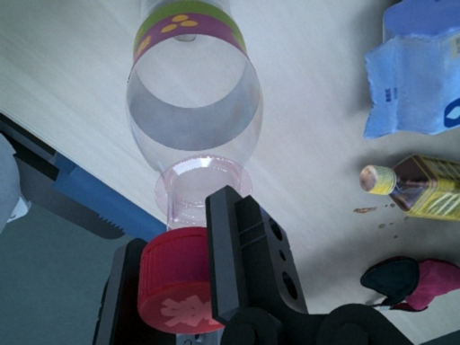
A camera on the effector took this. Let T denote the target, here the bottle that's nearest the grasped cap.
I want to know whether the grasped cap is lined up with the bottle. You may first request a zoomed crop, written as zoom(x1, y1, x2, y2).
zoom(60, 140, 260, 340)
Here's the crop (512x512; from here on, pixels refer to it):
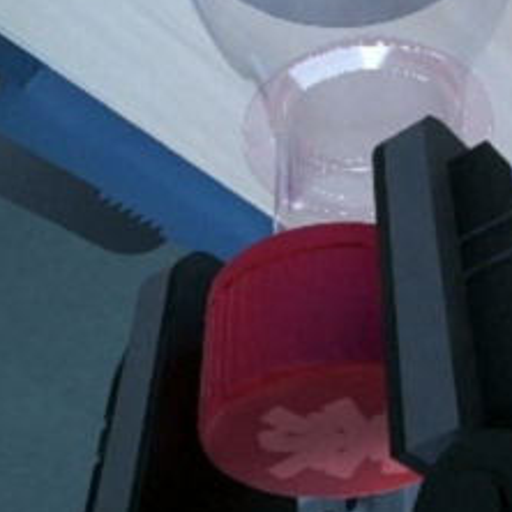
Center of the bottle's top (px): (378, 228)
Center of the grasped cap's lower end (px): (340, 303)
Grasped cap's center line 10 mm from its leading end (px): (342, 383)
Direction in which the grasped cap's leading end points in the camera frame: [-0.10, -0.67, 0.74]
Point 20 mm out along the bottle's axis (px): (393, 379)
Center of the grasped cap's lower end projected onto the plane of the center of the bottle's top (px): (337, 244)
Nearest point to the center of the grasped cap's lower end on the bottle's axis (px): (384, 286)
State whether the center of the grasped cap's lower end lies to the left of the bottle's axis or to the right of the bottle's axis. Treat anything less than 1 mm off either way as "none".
Left
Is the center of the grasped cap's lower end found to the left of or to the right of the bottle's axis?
Left
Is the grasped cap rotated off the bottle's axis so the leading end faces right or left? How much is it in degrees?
1 degree right
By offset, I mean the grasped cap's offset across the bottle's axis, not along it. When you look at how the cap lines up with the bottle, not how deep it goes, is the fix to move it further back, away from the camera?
No
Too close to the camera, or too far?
Too far.
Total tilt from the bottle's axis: 2 degrees
